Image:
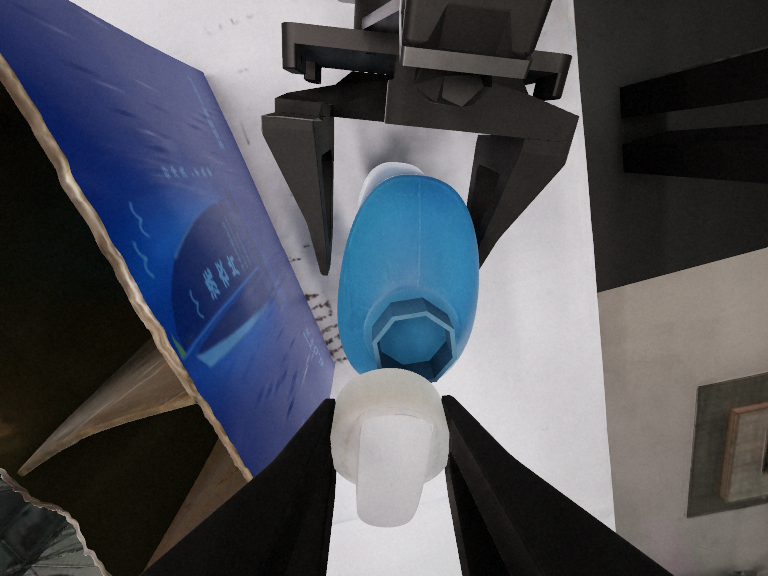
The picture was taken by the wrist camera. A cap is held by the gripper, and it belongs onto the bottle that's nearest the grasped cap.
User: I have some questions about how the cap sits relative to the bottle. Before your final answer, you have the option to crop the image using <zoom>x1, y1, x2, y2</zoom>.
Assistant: <zoom>210, 266, 520, 576</zoom>
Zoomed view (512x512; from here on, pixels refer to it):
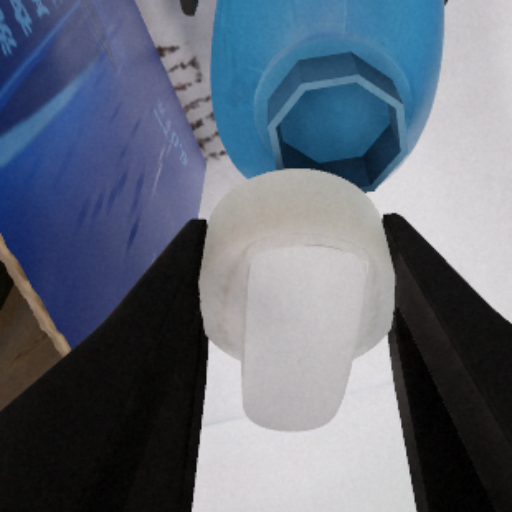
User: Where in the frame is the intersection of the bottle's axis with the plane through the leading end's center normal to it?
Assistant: (345, 167)
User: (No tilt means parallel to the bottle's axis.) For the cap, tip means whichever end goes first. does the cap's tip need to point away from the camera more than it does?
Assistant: yes
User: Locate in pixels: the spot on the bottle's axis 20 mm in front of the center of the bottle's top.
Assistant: (353, 207)
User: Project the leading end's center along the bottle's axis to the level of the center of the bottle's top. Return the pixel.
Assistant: (292, 207)
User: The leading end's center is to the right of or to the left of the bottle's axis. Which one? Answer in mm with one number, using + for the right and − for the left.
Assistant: -10
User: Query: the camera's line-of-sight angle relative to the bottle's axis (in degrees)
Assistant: 31
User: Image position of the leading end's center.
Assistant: (294, 239)
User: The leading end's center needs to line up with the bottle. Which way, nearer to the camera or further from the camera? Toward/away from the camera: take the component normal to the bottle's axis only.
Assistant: Nearer
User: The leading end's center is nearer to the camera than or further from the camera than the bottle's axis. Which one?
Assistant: Further
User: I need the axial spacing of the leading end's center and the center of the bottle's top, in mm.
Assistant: 9
